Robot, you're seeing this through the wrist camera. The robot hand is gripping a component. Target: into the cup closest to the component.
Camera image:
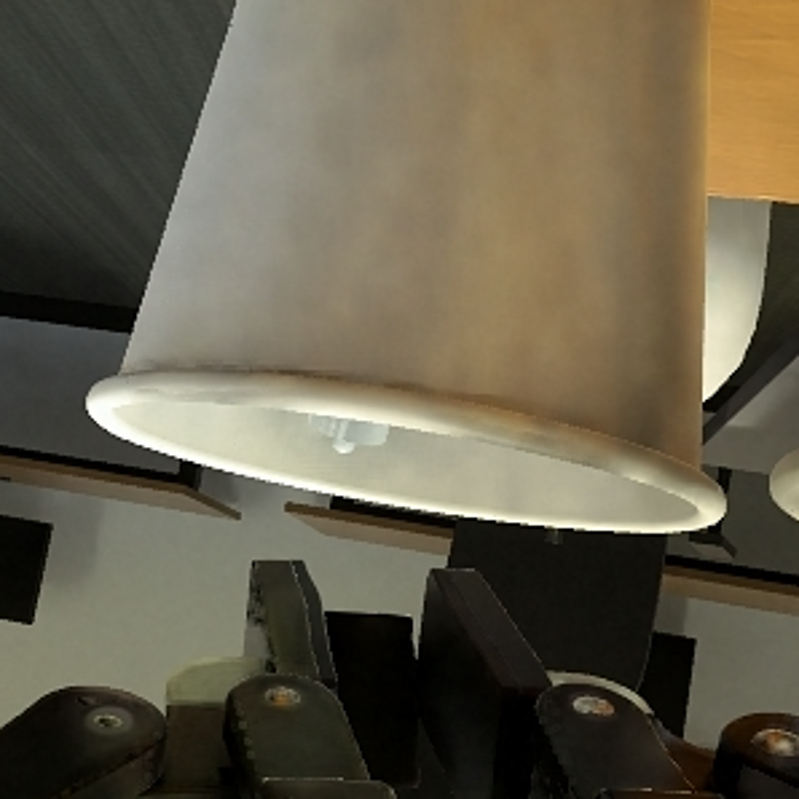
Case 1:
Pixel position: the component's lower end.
(357, 613)
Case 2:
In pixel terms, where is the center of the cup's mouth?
(393, 473)
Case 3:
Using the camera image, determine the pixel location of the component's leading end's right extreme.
(412, 615)
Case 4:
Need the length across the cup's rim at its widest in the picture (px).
600
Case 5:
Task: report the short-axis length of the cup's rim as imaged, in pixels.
75
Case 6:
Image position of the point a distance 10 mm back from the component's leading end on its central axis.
(355, 684)
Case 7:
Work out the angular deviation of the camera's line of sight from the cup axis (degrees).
83
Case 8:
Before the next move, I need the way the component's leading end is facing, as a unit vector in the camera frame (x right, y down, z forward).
[0.05, -0.99, 0.16]
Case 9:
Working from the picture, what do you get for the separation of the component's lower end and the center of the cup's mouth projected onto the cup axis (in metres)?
0.0203
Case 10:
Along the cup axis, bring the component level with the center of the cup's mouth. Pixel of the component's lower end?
(381, 474)
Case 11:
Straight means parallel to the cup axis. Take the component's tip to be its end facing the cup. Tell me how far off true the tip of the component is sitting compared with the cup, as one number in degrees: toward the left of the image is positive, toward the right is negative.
8°
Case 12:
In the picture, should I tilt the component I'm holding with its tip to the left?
No
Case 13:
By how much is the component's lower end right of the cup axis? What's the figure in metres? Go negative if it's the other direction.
-0.0016
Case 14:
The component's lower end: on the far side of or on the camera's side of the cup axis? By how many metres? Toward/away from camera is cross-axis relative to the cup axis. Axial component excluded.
Unclear from this view: probably between 0.0020 m to the camera's side and 0.0110 m to the far side. A closer look or another angle would help.
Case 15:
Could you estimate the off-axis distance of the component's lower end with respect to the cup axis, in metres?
0.0038
